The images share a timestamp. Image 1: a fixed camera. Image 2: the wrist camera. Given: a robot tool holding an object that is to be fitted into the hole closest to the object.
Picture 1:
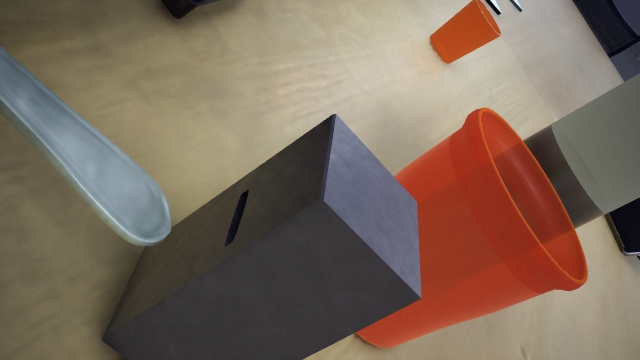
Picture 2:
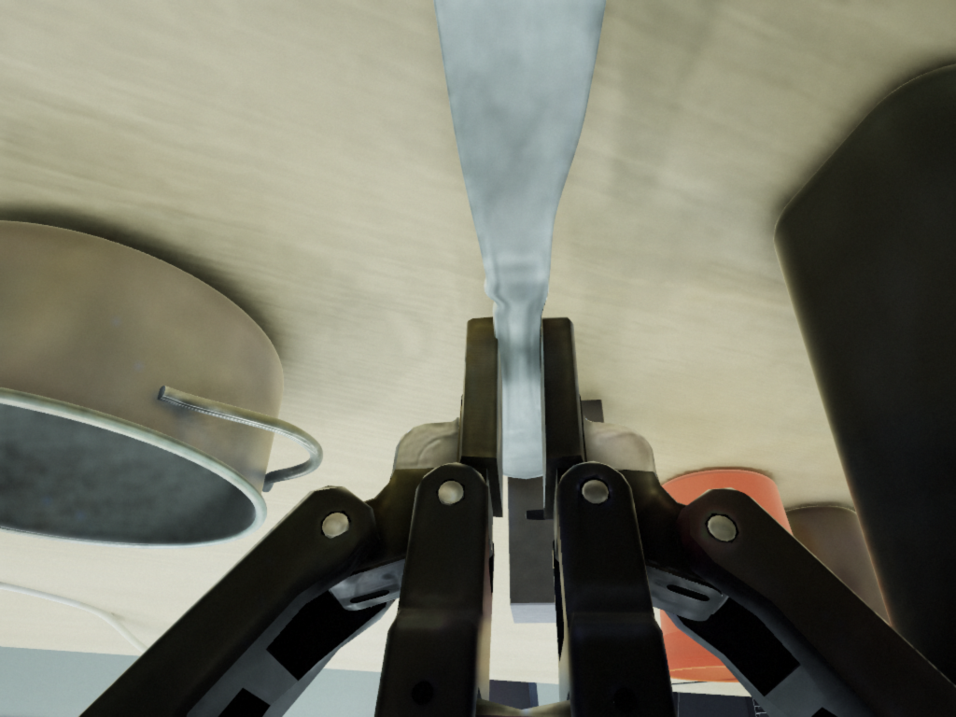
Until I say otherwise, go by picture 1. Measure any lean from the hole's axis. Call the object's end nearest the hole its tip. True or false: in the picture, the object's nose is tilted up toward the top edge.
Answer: False
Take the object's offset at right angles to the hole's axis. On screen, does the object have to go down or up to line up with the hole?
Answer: Up
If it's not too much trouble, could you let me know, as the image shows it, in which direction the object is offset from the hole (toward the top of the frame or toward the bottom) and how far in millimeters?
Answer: Toward the bottom of the frame, 14.2 mm
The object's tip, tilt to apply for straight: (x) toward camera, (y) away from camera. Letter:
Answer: x
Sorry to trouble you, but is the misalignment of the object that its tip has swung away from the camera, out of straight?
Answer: Yes
